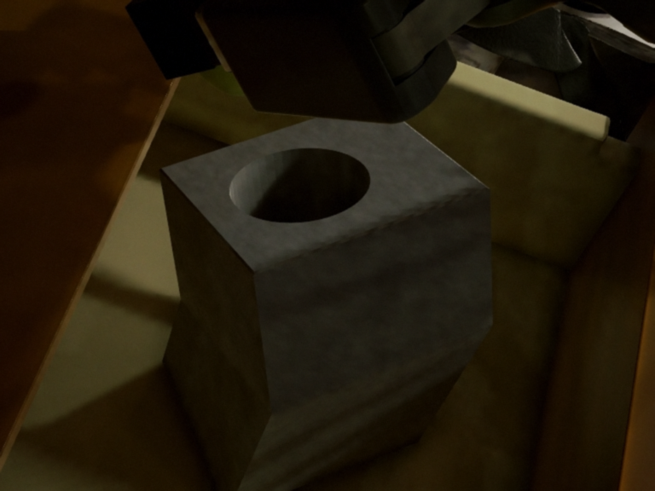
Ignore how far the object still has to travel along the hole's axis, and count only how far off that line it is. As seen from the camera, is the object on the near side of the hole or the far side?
far
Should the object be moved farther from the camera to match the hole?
No
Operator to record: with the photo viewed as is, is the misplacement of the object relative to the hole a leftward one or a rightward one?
Leftward
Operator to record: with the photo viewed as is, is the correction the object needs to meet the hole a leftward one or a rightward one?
Rightward
